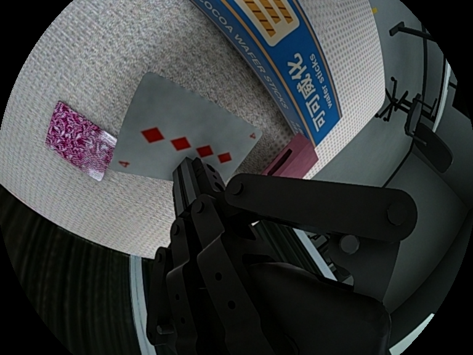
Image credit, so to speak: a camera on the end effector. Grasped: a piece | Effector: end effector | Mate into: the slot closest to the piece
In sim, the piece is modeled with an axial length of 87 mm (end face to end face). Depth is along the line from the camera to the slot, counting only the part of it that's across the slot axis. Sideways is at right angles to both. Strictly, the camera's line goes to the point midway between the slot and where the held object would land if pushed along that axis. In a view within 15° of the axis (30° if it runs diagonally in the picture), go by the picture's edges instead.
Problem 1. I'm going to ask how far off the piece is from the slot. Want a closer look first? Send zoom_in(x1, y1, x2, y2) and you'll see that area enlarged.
zoom_in(40, 0, 330, 290)
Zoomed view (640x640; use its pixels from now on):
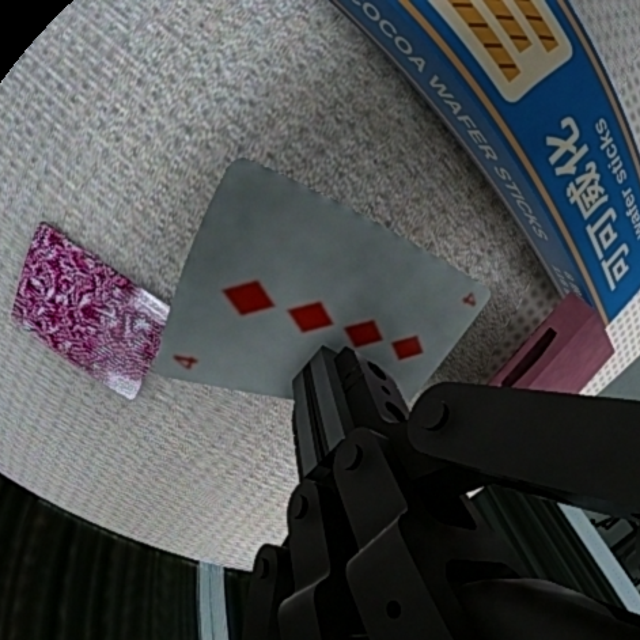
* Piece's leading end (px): (443, 358)
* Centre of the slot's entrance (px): (506, 385)
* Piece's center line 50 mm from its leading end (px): (318, 317)
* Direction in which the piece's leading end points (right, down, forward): [0.66, 0.15, 0.73]
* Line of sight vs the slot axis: 26 degrees
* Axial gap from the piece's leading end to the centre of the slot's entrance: 37.5 mm
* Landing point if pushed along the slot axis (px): (491, 380)
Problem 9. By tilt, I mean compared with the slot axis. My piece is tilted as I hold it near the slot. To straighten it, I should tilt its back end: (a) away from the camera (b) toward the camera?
b
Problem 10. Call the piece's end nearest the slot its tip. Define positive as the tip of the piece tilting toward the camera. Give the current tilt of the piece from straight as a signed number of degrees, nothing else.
6
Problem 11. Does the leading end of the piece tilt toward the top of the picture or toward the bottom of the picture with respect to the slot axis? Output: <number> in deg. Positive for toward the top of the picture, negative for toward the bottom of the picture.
4
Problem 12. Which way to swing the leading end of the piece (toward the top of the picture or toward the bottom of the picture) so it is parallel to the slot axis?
Down
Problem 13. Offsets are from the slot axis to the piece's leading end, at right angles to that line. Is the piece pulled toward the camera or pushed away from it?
pushed
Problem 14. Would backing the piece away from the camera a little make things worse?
Yes
